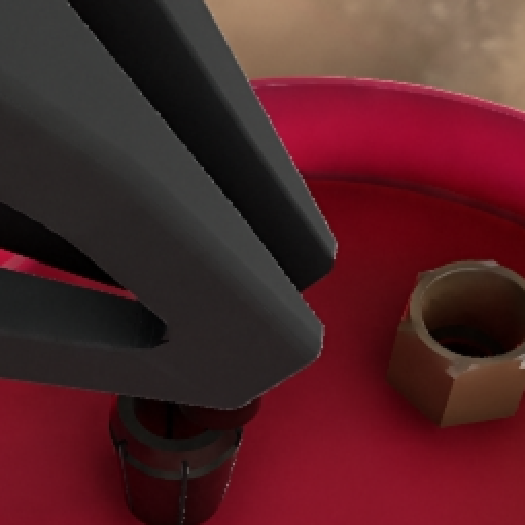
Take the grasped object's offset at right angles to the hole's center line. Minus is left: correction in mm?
-4.8 mm
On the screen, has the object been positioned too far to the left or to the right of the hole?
It has been positioned too far to the right.
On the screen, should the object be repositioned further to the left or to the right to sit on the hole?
It should be repositioned further to the left.
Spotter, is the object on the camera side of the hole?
Yes
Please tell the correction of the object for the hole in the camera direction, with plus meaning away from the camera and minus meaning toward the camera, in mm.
+1.1 mm
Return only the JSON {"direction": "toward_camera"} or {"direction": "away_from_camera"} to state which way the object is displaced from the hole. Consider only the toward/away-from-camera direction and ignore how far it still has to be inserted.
{"direction": "toward_camera"}
